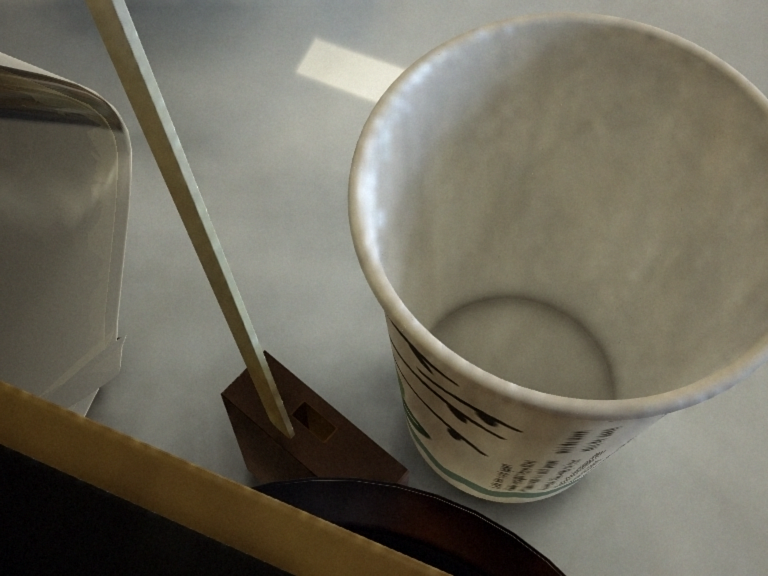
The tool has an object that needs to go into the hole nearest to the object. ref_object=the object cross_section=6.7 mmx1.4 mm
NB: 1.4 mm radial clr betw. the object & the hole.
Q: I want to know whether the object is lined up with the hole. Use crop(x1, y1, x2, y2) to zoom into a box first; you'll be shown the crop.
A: crop(210, 380, 360, 530)
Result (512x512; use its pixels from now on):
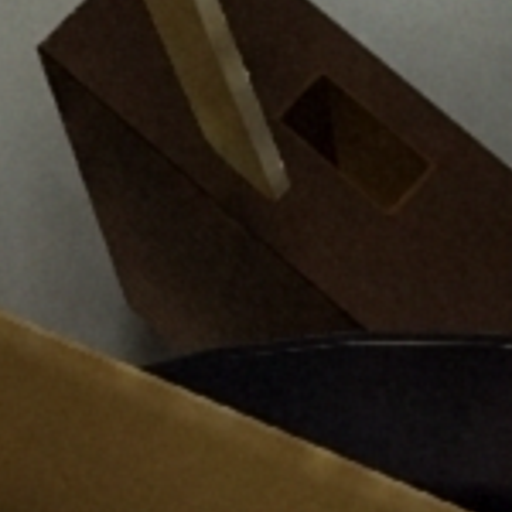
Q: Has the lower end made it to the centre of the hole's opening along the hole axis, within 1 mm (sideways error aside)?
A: No
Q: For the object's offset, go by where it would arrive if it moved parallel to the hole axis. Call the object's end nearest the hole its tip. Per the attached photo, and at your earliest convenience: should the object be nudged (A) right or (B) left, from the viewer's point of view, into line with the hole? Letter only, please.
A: A
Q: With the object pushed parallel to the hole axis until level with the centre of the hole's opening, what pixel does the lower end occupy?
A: (254, 184)
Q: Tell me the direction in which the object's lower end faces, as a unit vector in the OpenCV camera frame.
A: [0.06, 0.47, 0.88]
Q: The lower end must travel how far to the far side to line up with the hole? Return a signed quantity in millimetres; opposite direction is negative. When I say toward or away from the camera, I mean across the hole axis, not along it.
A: 1.5
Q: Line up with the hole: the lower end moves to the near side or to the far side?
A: Far side
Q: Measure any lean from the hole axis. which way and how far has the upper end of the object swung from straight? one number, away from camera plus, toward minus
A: +3°
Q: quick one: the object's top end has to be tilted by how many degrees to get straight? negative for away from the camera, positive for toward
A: +3°
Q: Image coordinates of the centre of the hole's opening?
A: (354, 141)
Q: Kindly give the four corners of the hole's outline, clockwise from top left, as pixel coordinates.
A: (322, 72), (431, 164), (387, 212), (278, 118)
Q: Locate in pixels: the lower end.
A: (250, 168)
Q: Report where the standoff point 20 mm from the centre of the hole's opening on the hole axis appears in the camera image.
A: (339, 30)
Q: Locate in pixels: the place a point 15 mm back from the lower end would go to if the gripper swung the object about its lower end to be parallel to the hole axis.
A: (232, 87)
